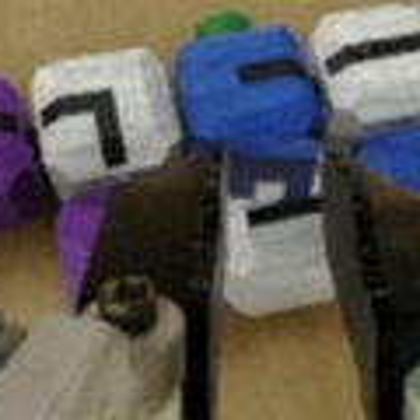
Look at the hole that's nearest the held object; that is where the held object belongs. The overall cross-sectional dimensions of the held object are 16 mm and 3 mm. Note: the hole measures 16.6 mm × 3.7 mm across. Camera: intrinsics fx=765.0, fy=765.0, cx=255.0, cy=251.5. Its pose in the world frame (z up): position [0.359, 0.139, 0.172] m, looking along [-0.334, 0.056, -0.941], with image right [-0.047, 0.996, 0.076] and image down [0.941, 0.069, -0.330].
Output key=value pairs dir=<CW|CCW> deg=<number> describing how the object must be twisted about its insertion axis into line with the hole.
dir=CCW deg=14

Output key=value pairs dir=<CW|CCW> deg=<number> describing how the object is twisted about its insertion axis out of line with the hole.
dir=CW deg=14

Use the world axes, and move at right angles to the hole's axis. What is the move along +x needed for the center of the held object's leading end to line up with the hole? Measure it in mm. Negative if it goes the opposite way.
+0.1

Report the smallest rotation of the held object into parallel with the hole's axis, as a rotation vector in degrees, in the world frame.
[-3, -2, 0]

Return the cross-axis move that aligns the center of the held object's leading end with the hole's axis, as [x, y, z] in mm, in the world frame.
[0.1, 4.6, 0.0]

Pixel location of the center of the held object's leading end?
(268, 196)

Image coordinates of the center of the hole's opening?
(289, 208)

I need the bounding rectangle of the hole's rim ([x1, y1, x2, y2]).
[247, 193, 329, 224]

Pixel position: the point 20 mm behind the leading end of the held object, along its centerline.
(272, 154)

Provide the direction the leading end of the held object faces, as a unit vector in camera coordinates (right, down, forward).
[-0.01, 0.30, 0.95]

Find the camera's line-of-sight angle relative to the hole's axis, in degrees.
24 deg

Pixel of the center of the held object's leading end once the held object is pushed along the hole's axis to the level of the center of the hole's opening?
(266, 207)

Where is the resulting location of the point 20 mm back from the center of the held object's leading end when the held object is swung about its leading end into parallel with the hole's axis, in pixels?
(279, 150)
